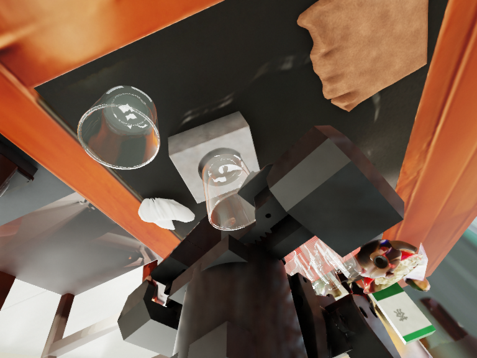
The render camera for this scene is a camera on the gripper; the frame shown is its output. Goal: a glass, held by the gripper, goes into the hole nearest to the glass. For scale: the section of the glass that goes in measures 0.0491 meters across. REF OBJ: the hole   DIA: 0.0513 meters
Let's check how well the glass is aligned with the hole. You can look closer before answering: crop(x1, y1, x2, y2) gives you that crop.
crop(170, 90, 300, 220)
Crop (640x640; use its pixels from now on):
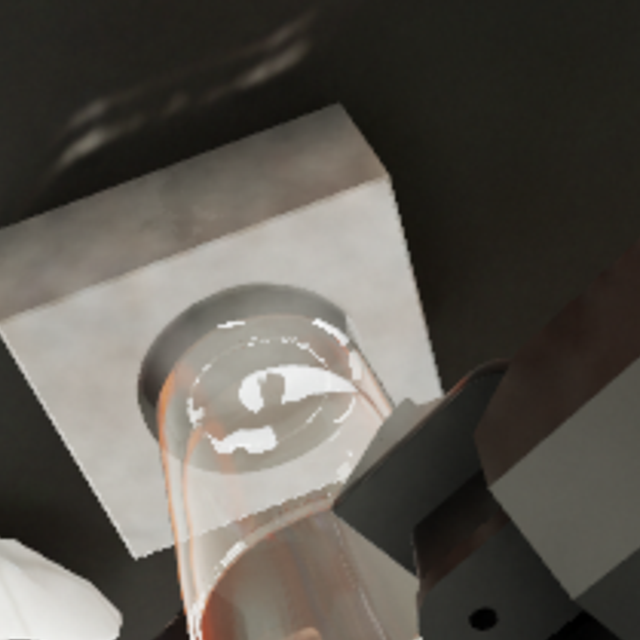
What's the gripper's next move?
Tilt the glass's rear end 5 degrees to the near side, pivoting on its leading end. Then slide it straight in.
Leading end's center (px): [258, 393]
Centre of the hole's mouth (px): [253, 384]
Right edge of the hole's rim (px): [363, 345]
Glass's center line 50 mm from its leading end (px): [327, 567]
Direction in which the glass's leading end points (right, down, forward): [-0.31, -0.67, 0.67]
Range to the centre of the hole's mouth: 23.6 cm
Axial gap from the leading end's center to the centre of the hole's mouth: 4 mm
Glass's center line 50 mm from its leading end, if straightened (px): [316, 555]
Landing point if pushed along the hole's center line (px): [254, 382]
